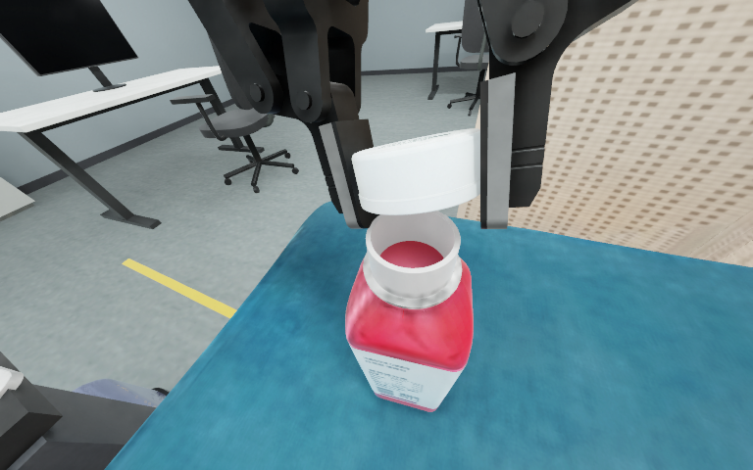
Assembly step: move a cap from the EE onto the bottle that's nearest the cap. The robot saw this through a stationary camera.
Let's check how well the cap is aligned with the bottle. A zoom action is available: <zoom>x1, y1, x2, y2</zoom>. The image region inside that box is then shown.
<zoom>360, 140, 550, 330</zoom>
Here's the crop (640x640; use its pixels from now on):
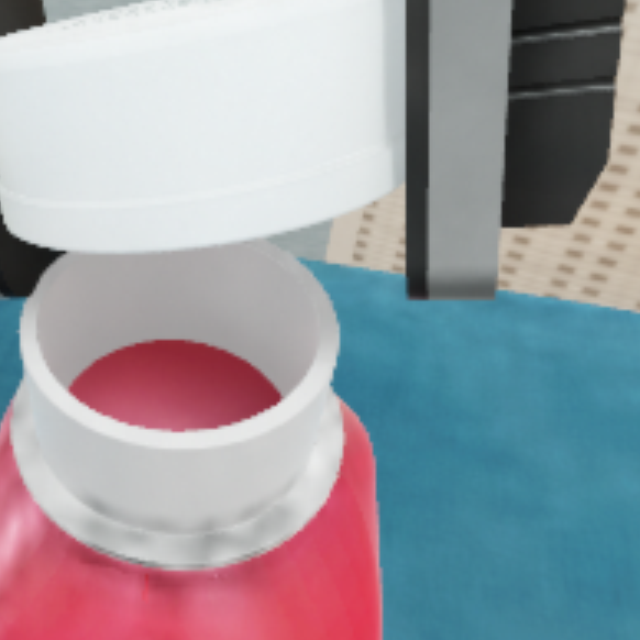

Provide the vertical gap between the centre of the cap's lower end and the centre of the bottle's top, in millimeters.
13.0 mm

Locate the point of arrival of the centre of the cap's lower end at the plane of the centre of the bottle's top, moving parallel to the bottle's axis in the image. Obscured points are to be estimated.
(194, 276)

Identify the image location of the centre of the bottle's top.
(174, 317)

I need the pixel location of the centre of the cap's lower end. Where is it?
(198, 181)

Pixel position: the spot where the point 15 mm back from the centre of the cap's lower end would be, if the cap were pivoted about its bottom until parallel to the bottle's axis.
(205, 39)

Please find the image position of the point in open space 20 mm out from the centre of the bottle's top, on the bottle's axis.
(178, 160)

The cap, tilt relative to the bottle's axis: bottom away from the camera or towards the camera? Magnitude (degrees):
Towards, 20°

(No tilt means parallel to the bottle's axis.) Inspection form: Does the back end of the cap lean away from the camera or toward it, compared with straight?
The back end leans 20° away from the camera.

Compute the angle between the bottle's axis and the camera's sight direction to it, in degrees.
45°

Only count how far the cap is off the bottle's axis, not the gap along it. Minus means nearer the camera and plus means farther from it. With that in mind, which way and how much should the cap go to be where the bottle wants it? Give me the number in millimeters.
-6.7 mm

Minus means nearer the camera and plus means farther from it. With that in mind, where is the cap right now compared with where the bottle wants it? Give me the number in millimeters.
+6.7 mm

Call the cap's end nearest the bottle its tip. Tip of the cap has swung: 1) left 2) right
2

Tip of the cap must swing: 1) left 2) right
1

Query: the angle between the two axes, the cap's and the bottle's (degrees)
22°
